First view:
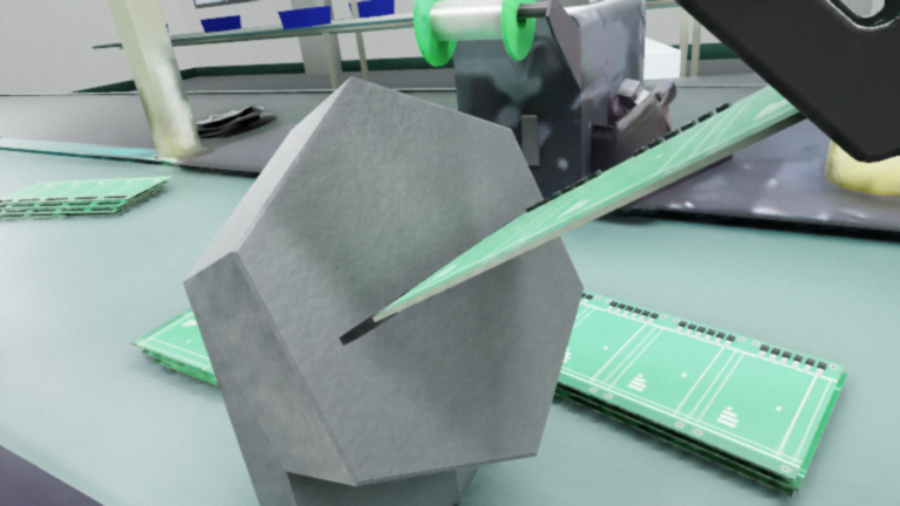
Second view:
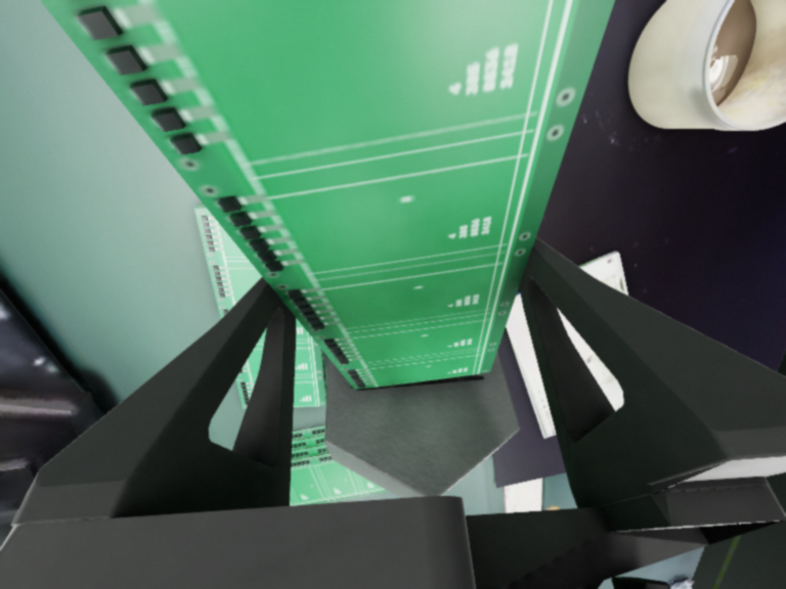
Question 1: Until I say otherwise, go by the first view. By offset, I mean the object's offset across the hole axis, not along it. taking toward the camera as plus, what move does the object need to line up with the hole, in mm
-1.4 mm

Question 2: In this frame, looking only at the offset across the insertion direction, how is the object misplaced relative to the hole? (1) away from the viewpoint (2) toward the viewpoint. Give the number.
2

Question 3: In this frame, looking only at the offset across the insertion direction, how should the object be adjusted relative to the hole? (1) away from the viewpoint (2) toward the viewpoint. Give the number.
1

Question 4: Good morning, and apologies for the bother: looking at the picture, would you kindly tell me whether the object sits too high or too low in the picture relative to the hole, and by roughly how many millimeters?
Too high, by 3.5 mm

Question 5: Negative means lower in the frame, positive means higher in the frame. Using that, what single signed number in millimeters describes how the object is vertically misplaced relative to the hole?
+3.5 mm

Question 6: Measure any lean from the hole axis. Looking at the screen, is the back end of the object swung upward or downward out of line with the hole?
upward

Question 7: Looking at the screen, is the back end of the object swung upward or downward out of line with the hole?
upward

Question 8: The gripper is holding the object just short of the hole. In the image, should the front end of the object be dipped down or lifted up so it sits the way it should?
up

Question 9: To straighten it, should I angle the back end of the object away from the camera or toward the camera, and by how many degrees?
Toward the camera, 9 degrees

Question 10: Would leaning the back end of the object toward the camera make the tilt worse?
No

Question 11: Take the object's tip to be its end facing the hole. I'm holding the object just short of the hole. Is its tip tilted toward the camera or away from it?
Toward the camera.
